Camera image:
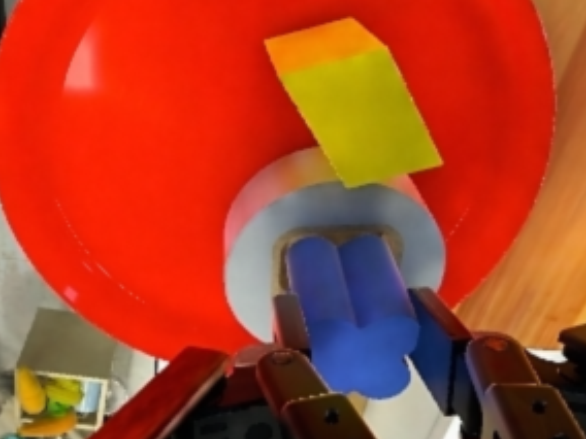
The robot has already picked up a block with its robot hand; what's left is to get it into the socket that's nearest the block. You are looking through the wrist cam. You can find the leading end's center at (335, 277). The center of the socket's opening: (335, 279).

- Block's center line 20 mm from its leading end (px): (345, 316)
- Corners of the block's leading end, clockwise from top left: (286, 236), (393, 233), (379, 313), (283, 317)
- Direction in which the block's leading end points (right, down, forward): [-0.06, -0.61, 0.79]
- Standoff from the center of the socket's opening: 3.4 mm
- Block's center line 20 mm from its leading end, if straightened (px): (345, 315)
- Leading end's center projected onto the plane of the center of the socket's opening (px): (333, 271)
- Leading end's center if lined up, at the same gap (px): (336, 285)
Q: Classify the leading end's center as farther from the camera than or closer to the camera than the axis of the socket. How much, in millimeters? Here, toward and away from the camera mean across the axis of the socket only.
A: 3.7 mm closer
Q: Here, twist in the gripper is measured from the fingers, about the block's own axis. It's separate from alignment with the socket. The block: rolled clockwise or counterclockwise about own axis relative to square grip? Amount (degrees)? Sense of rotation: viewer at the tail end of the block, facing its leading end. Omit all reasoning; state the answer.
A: 2° clockwise
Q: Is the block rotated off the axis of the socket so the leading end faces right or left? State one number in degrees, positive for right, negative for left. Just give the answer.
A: 0
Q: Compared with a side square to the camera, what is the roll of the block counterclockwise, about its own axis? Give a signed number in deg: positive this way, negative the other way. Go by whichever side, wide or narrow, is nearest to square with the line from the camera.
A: -16
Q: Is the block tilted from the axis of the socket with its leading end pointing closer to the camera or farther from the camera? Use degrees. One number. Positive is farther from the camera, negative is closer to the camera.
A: -1
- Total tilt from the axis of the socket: 1°
